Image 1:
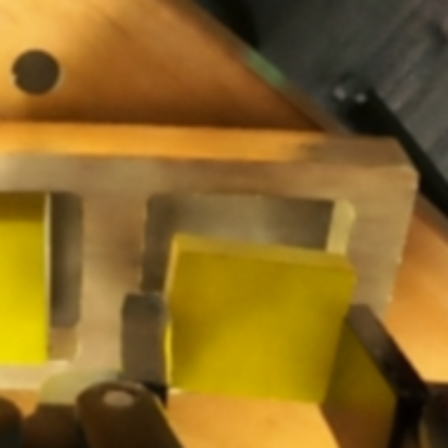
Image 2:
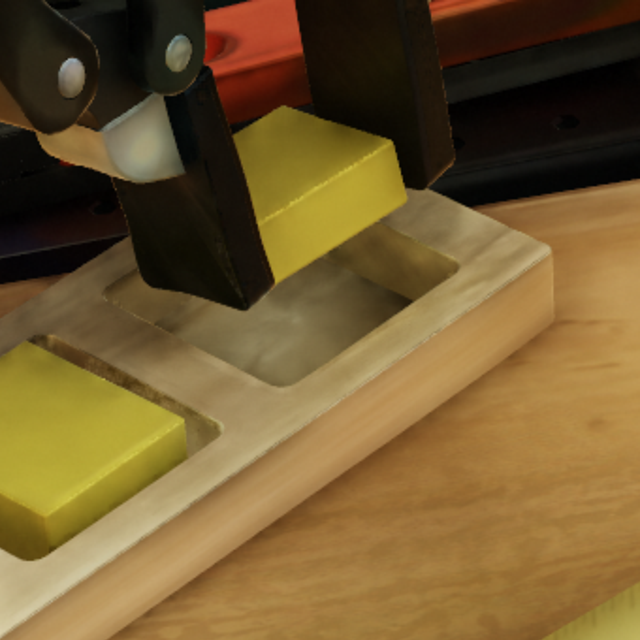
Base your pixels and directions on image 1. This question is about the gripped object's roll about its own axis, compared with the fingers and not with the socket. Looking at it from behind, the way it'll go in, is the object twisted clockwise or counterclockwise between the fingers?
clockwise

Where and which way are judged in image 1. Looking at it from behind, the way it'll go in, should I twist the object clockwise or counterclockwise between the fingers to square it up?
counterclockwise

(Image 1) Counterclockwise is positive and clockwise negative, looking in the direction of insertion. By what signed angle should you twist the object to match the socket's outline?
+5°

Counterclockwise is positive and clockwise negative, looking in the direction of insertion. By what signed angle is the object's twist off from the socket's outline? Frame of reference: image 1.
-5°

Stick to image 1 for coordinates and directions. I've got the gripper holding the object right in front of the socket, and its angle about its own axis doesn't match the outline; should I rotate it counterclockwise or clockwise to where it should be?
Rotate it 5° counterclockwise.

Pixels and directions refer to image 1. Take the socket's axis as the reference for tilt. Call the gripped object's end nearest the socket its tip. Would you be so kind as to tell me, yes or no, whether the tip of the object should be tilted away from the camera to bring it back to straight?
No
